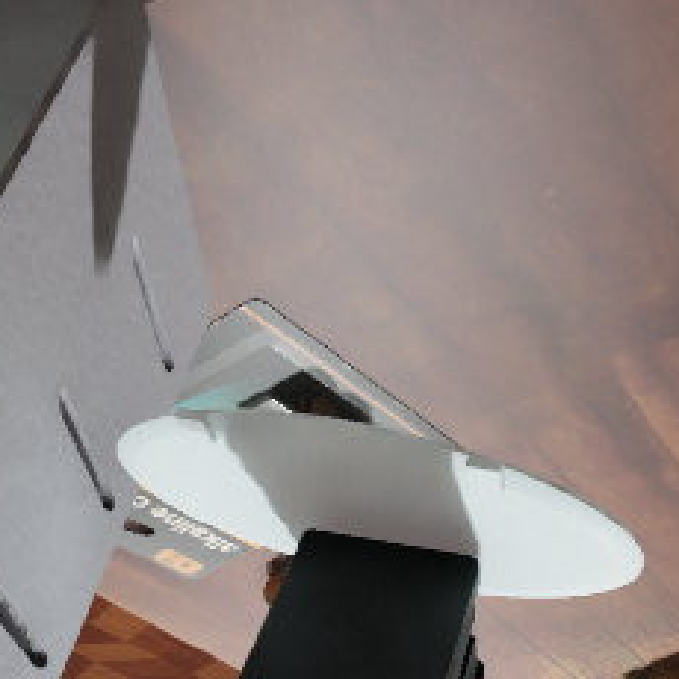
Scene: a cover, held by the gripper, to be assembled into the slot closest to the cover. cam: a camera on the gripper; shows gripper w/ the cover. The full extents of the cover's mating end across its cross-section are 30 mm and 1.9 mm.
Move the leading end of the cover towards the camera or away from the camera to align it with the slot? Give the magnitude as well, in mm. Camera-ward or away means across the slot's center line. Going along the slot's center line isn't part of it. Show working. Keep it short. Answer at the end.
Leading end at [122, 461], slot at [88, 457]
Gap along the axis ≈ 6.2 mm
Pushed straight in, it lands at [83, 453]
Its miss has a component of 5.8 px towards the camera
Scale that way ≈ 2.81 px/mm
Offset = 5.8 / 2.81 = 2.1 mm
=> 2.1 mm away
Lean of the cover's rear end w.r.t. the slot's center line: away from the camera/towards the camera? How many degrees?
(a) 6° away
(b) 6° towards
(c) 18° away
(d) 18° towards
b
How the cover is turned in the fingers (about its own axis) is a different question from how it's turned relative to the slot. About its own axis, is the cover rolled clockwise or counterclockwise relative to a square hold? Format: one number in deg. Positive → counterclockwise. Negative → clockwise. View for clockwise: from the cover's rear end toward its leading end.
9
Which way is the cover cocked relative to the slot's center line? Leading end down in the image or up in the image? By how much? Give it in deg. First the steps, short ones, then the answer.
Leading end at [122, 461]
50 mm back along its center line: [478, 531]
If it were straight, that would be at [481, 539]
The difference has a component of 7.1 px up in the image
At about 8.06 px/mm, that's 7.1 / 8.06 = 0.9 mm
Its rear end leans asin(0.9 / 50) = 1° that way, so its leading end points down in the image
=> 1° down
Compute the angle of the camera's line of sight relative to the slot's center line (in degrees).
66
